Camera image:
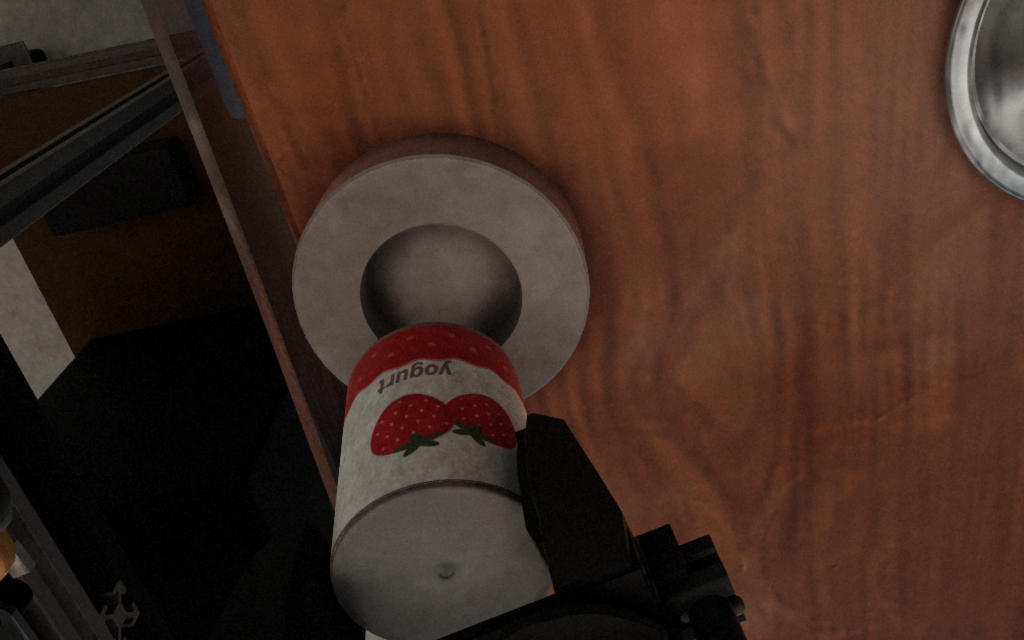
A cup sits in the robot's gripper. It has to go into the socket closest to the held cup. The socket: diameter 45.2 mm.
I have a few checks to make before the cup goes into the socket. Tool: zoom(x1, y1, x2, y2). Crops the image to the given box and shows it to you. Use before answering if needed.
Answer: zoom(140, 70, 700, 630)
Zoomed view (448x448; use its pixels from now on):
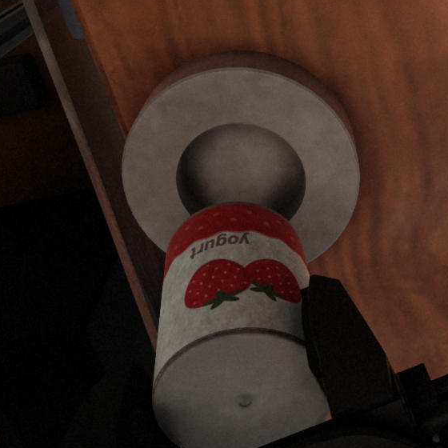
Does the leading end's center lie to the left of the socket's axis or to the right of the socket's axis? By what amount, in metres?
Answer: 0.002 m right
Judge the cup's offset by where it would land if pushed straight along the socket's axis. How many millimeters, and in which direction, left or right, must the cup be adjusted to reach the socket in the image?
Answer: 2 mm, left
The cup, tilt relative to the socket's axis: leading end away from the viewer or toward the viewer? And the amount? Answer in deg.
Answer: 0 degrees
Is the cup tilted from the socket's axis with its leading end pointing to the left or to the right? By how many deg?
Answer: 7 degrees left
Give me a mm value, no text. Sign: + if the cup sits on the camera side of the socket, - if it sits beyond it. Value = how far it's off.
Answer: -12
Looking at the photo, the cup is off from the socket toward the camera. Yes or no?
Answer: No
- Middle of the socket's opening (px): (241, 183)
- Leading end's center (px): (235, 258)
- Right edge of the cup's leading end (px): (301, 263)
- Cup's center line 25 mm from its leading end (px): (238, 309)
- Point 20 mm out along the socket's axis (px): (236, 211)
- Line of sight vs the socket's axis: 28 degrees
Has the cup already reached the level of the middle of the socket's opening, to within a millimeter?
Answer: No
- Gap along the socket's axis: 0.029 m
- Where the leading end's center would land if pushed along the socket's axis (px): (241, 213)
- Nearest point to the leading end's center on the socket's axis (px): (234, 225)
